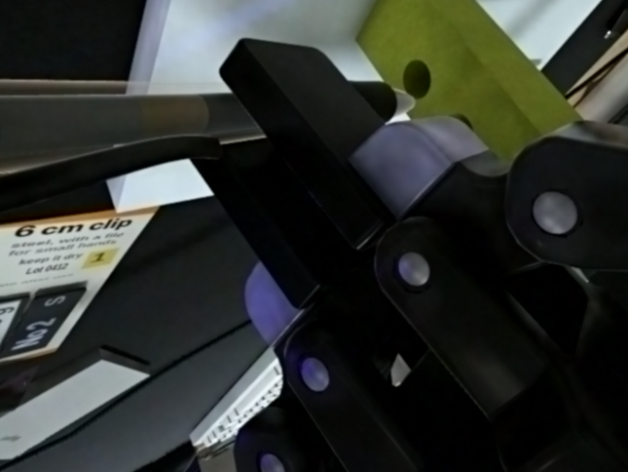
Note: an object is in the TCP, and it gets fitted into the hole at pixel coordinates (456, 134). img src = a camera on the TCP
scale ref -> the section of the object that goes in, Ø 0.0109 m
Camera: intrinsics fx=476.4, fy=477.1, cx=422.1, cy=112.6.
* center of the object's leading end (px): (409, 102)
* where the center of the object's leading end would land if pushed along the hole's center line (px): (442, 99)

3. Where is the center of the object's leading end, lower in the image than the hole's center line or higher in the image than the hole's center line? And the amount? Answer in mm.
higher, 11.0 mm
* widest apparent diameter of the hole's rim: 43 px
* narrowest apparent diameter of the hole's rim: 32 px
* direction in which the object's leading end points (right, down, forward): [0.42, -0.04, 0.91]

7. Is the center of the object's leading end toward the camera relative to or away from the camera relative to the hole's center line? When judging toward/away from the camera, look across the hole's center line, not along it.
away

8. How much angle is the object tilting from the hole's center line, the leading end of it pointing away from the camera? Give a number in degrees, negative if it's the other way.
+19

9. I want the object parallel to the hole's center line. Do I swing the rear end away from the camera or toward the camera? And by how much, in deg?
away, 19°
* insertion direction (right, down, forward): [0.69, -0.07, 0.72]
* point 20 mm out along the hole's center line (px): (409, 141)
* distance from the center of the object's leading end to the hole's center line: 11.7 mm
